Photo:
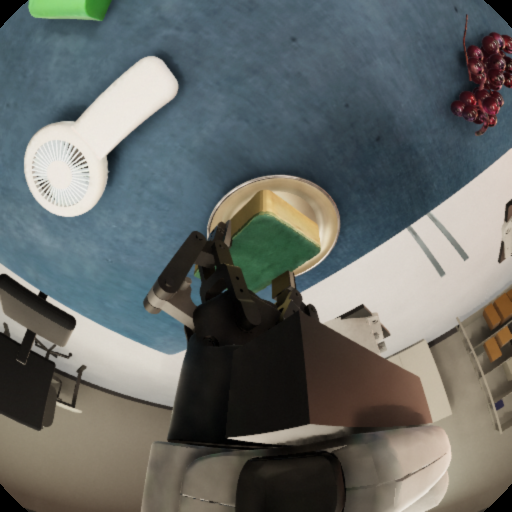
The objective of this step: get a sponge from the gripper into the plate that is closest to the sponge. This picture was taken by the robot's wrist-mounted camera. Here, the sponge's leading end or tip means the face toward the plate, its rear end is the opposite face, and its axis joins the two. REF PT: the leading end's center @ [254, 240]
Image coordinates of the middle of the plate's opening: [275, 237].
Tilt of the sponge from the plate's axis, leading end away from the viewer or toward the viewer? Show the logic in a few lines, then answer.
If it were straight, the sponge would be seen about 40° from end-on
It's seen about 48° from end-on
Its rear end leans 48 - 40 = 8° away from the viewer, so its leading end points toward the viewer
Final answer: Toward
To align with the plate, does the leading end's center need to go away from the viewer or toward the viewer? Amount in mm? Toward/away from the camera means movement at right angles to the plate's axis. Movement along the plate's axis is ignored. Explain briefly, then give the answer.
Leading end at [254, 240], plate at [275, 237]
Gap along the axis ≈ 12.7 mm
Pushed straight in, it lands at [253, 232]
Its miss has a component of 8.9 px toward the viewer
Scale that way ≈ 0.77 px/mm
Offset = 8.9 / 0.77 = 11.6 mm
Final answer: Away, 11.6 mm
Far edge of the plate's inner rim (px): [279, 279]
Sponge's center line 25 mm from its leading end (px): [253, 261]
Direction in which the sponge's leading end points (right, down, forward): [0.02, -0.79, 0.62]
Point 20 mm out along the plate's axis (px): [278, 251]
